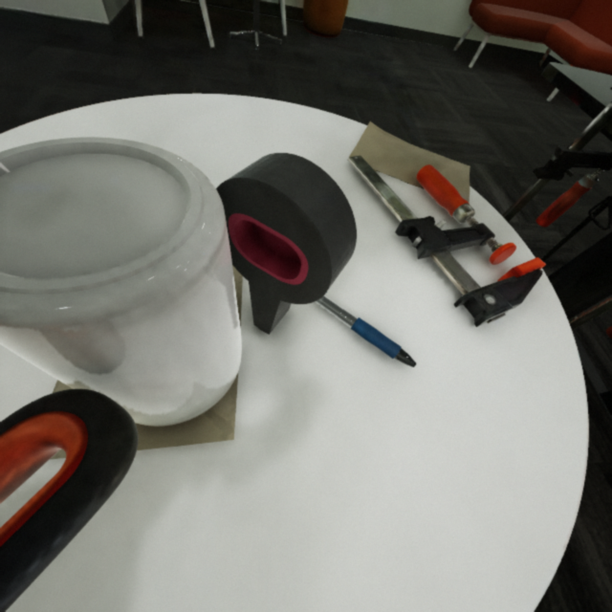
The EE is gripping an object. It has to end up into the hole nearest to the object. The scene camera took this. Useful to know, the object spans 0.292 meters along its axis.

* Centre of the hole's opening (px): (266,251)
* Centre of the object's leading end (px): (116,402)
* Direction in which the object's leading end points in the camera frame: [0.48, -0.69, 0.54]
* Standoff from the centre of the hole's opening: 87.2 mm
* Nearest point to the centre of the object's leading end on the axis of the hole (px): (113,400)
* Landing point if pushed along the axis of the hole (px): (266,254)
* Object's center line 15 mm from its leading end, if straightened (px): (73,444)
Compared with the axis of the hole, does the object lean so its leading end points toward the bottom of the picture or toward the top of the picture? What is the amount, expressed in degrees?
1° up
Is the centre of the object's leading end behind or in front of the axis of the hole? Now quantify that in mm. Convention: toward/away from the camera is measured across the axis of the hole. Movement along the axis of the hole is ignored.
1.5 mm behind
